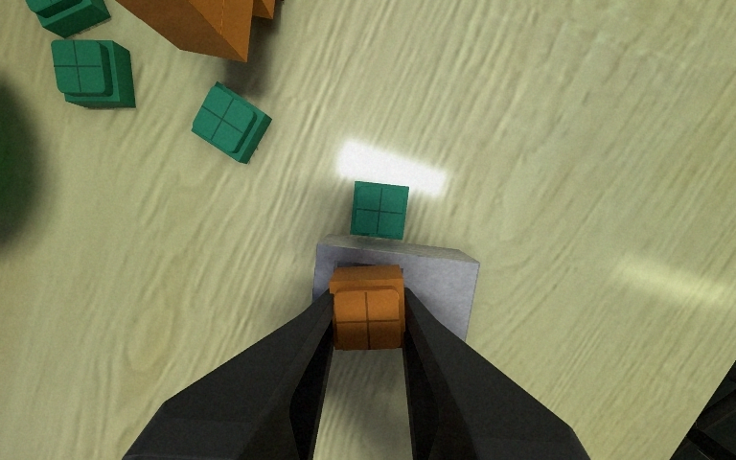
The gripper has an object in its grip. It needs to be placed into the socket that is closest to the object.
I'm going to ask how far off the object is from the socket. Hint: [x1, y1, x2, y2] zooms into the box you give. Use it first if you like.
[320, 220, 460, 360]
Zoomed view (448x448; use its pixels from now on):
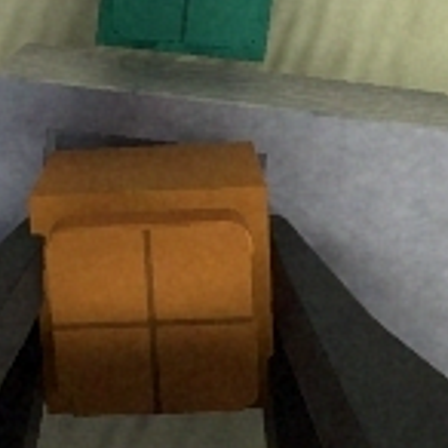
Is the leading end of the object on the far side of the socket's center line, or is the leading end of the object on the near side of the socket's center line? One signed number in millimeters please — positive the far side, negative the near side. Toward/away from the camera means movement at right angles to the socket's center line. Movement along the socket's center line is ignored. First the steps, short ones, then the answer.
Leading end at (157, 241), socket at (143, 246)
Gap along the axis ≈ 1.7 mm
Pushed straight in, it lands at (157, 237)
Its miss has a component of 9.5 px to the near side
Scale that way ≈ 5.87 px/mm
Offset = 9.5 / 5.87 = 1.6 mm
Answer: -1.6
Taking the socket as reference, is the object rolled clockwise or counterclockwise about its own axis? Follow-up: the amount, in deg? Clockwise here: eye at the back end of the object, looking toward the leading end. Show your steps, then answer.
Across its leading end, its midline runs from (59, 246) to (257, 237)
Matched to the socket, that would run from (59, 229) to (256, 254)
So it's rolled about 10° counterclockwise
Answer: Counterclockwise, 10°
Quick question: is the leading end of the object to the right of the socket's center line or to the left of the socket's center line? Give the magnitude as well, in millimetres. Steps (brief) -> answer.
Leading end at (157, 241), socket at (143, 246)
Gap along the axis ≈ 1.7 mm
Pushed straight in, it lands at (157, 237)
Its miss has a component of 13.4 px right
Scale that way ≈ 6.16 px/mm
Offset = 13.4 / 6.16 = 2.2 mm
Answer: Right, 2.2 mm
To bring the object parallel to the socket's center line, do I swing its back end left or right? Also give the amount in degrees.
Right, 1°
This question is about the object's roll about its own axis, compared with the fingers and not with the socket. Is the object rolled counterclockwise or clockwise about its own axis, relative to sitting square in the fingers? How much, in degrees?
Counterclockwise, 5°
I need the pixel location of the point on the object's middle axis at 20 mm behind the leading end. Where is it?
(153, 307)
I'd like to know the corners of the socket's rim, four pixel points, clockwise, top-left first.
(46, 126), (267, 153), (237, 361), (25, 334)
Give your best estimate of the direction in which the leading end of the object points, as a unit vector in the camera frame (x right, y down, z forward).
[0.03, -0.16, 0.99]
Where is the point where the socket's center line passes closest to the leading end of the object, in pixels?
(143, 250)
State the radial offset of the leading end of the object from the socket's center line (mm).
2.7 mm
